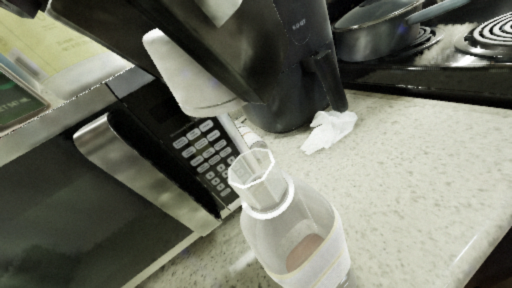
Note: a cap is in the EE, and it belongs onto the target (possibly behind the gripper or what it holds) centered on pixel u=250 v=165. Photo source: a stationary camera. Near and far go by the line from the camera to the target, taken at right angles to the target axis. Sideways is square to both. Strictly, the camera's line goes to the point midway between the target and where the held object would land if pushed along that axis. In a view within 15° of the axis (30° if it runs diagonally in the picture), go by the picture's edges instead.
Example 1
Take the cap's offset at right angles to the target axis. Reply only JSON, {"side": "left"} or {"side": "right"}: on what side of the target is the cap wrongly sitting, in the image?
{"side": "right"}
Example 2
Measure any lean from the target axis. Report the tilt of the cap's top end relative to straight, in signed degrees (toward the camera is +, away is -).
+11°
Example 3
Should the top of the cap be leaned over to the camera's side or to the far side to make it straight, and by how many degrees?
To the far side, 11 degrees.
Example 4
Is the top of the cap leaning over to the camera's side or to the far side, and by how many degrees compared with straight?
To the camera's side, 11 degrees.
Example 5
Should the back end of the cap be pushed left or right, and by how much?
Left, 7°
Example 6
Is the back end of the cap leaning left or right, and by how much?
Right, 7°
